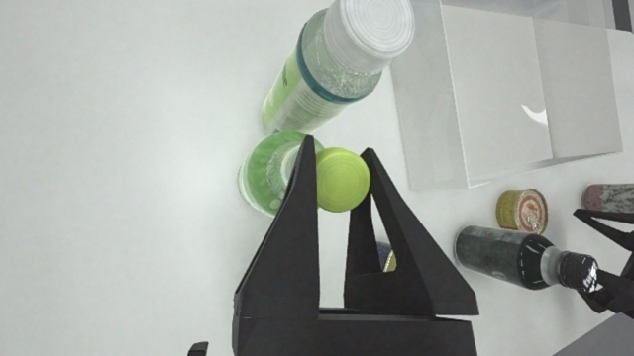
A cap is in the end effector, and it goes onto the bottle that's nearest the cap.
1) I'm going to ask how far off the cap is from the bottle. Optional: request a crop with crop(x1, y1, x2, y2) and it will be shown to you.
crop(250, 110, 380, 240)
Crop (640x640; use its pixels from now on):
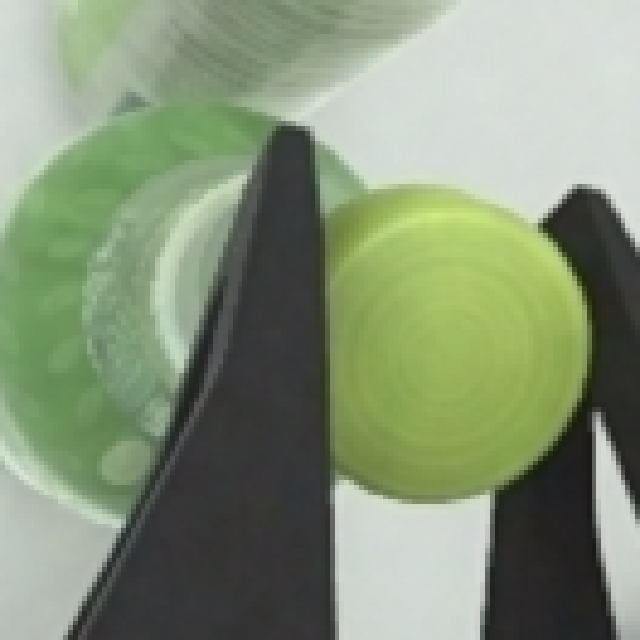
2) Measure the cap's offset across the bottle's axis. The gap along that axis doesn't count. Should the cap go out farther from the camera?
No
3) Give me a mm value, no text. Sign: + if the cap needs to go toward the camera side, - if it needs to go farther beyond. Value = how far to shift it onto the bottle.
5.8
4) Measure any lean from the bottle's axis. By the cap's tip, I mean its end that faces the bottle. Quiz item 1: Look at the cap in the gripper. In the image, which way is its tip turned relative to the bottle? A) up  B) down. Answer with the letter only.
A
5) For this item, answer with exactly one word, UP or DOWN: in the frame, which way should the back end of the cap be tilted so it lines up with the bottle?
UP
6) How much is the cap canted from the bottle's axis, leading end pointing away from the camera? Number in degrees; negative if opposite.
+10
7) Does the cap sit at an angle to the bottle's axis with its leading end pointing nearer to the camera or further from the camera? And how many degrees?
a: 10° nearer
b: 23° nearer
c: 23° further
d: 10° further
d
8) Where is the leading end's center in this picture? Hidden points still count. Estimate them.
(411, 332)
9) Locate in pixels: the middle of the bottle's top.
(313, 291)
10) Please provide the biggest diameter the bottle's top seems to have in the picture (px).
240
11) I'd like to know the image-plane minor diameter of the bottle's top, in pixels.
221
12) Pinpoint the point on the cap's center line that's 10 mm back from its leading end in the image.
(440, 354)
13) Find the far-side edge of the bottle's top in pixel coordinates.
(421, 273)
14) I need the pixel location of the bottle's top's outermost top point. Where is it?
(292, 172)
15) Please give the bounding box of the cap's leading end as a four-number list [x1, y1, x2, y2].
[263, 182, 550, 474]
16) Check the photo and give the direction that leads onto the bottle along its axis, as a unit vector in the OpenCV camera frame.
[-0.35, 0.05, 0.93]
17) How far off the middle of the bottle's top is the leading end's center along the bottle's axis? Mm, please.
10.2 mm
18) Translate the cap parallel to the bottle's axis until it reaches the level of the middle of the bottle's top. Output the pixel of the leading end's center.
(372, 337)
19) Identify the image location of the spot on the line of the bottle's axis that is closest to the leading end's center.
(348, 282)
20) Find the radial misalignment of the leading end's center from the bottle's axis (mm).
8.4
